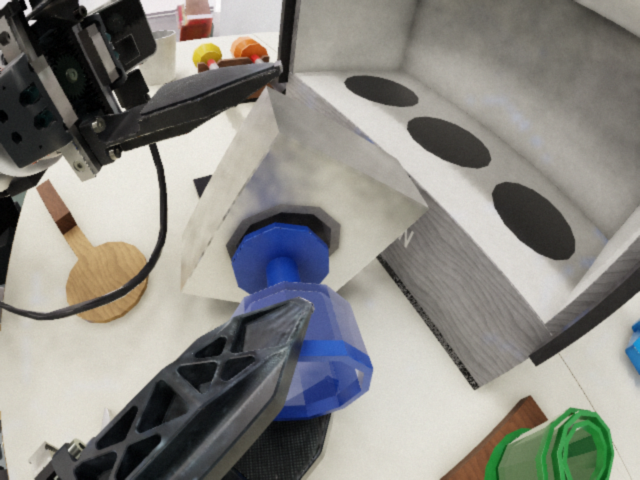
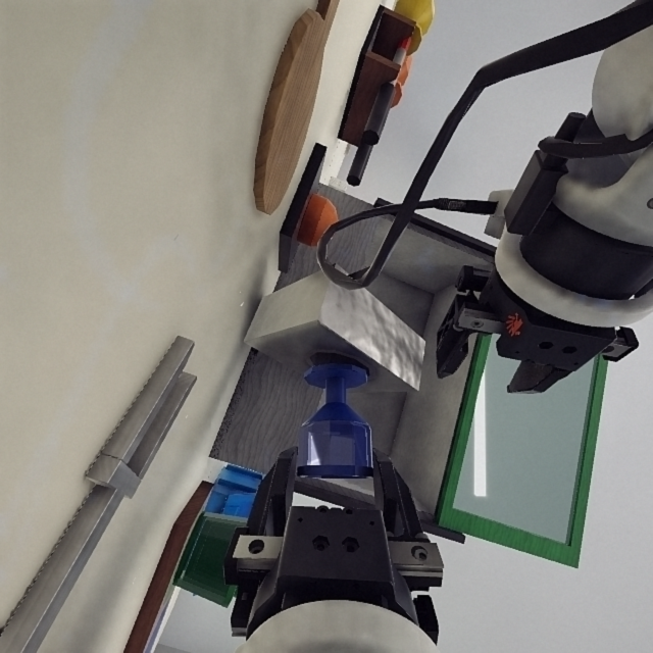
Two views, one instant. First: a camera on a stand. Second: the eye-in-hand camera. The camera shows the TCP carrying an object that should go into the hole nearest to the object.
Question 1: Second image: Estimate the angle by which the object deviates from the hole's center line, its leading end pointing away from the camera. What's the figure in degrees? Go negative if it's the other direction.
+1
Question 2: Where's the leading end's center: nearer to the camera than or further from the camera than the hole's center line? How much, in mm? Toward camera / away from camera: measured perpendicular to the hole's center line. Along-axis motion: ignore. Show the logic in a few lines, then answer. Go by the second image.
The second image: leading end at (335, 374), hole at (339, 366)
The first image: leading end at (281, 263), hole at (285, 246)
Let g be the gap along the axis, d the offset away from the second image's camera, and s the offset to the right in the second image
s ≈ -1.0 mm
In the second image it looks 6.1 mm out along the axis: 0.94 g + 0.35 d = 6.1
In the first image it looks -3.4 mm across the axis (right is positive): 1.0 d - 0.01 s = -3.4
Solving: g = 7.8 mm, d = -3.4 mm
=> nearer, 3.4 mm
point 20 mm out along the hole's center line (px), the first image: (293, 283)
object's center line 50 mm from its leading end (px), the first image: (296, 357)
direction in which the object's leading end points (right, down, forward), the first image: [-0.19, -0.58, 0.79]
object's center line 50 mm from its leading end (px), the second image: (335, 451)
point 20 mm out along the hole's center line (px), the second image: (332, 393)
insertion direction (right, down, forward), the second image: [0.27, -0.85, 0.45]
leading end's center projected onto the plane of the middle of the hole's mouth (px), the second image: (338, 364)
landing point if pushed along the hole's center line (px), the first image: (278, 249)
